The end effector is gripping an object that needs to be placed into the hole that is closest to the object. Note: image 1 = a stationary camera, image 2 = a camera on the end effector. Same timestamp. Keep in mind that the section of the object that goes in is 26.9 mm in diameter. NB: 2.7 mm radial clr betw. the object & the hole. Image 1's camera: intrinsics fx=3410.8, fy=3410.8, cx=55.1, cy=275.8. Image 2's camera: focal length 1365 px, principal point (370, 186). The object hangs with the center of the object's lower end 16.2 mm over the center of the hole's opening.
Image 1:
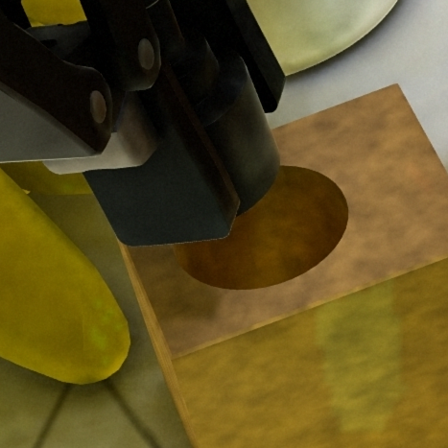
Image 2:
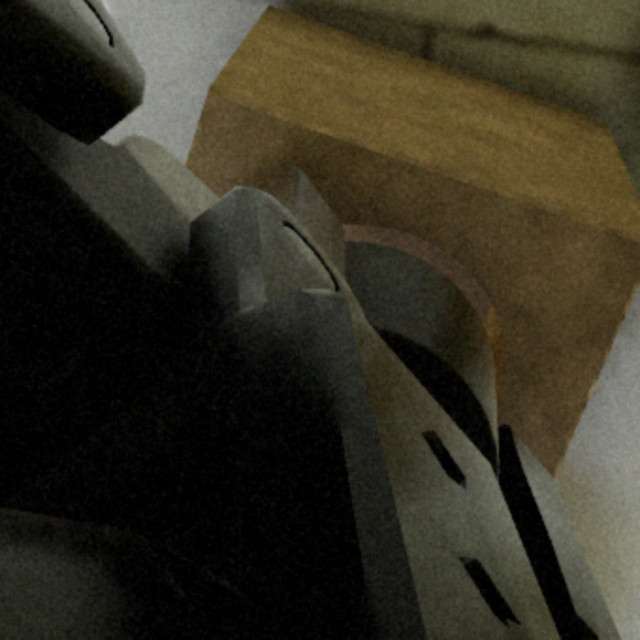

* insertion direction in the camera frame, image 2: [0.06, -0.30, 0.95]
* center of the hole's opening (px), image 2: (358, 364)
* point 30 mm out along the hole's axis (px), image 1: (221, 100)
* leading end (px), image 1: (207, 177)
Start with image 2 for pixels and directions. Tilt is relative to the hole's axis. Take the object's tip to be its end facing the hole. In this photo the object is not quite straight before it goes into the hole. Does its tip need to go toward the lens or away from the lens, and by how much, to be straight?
Toward the lens, 4°
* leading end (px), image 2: (353, 373)
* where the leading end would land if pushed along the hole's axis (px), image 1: (228, 244)
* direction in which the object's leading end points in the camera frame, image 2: [0.05, -0.23, 0.97]
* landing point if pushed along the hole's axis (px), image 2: (363, 308)
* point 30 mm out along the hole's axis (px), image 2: (336, 509)
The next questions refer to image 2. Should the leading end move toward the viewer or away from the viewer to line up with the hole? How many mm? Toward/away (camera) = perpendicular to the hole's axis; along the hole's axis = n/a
7 mm away
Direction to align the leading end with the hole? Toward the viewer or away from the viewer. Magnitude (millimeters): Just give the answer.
7 mm away
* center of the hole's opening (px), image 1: (259, 226)
